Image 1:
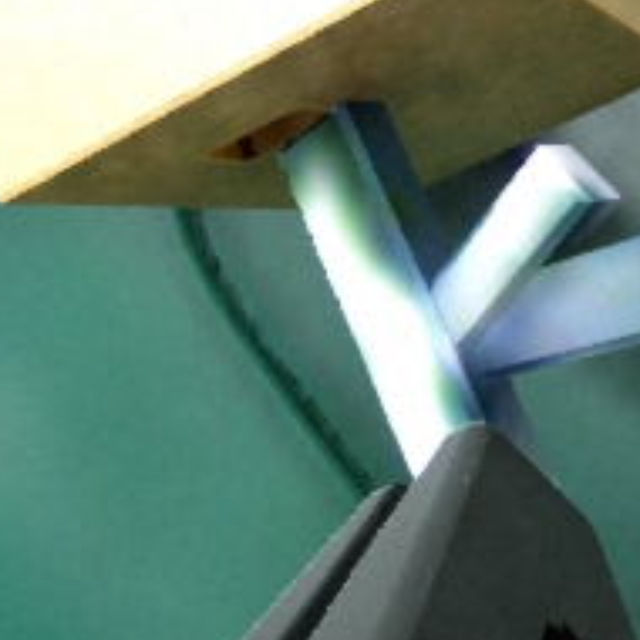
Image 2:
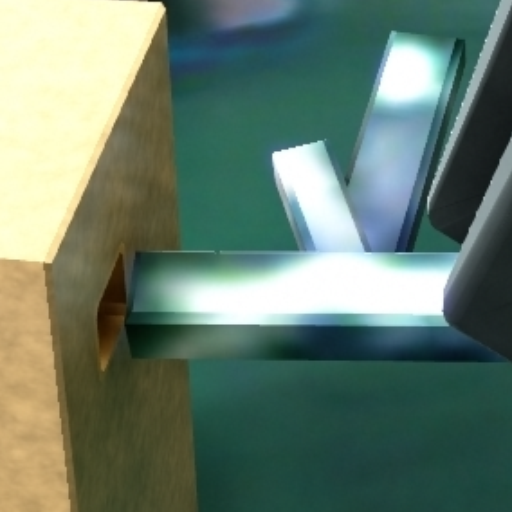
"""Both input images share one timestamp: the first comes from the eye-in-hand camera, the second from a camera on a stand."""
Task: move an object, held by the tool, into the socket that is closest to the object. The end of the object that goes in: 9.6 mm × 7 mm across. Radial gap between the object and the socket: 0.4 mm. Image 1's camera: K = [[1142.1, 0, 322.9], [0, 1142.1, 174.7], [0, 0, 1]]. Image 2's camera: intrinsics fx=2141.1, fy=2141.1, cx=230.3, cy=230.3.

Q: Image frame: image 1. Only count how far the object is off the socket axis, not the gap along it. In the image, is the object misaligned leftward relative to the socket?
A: No
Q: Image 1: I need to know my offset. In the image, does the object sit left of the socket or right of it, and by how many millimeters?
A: Right of it, 5 mm
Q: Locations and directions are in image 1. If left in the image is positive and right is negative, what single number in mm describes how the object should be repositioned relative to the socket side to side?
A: +5 mm
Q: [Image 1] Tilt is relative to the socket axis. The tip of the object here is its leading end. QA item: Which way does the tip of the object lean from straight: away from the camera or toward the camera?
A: The tip leans 2° away from the camera.
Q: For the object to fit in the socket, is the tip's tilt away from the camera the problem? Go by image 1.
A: Yes
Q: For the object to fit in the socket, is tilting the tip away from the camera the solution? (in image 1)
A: No
